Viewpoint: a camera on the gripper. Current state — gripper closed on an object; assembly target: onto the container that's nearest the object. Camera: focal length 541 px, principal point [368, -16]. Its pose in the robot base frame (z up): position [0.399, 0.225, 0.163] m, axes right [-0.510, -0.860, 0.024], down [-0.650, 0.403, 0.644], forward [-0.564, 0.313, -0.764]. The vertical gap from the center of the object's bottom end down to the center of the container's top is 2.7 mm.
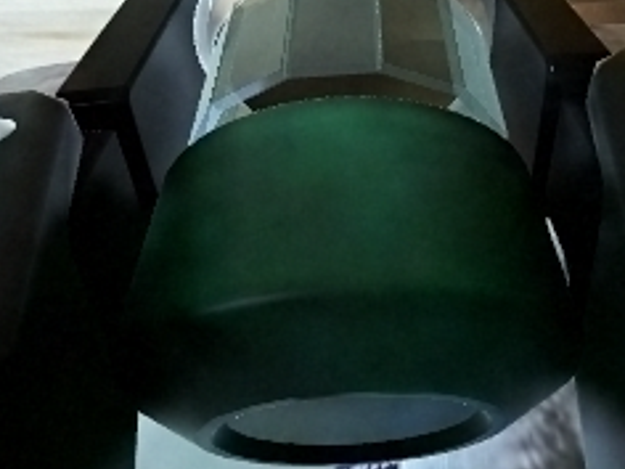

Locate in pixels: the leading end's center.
[348, 208]
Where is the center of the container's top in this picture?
[349, 167]
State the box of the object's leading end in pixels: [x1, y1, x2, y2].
[160, 93, 530, 282]
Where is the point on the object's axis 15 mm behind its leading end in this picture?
[351, 370]
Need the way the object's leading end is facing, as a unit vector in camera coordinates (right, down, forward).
[-0.05, -0.64, 0.76]
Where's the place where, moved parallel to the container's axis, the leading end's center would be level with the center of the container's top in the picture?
[348, 185]
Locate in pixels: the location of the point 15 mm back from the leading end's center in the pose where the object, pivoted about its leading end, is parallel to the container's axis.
[348, 370]
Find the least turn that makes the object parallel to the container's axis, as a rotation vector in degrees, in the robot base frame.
[-1, 1, 0]
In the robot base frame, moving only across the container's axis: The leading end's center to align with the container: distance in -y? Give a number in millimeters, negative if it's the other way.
2.1
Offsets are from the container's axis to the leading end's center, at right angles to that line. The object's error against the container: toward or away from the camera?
Away
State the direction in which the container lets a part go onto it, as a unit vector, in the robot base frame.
[0.00, 0.00, -1.00]
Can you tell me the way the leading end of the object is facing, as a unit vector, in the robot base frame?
[0.01, 0.02, -1.00]
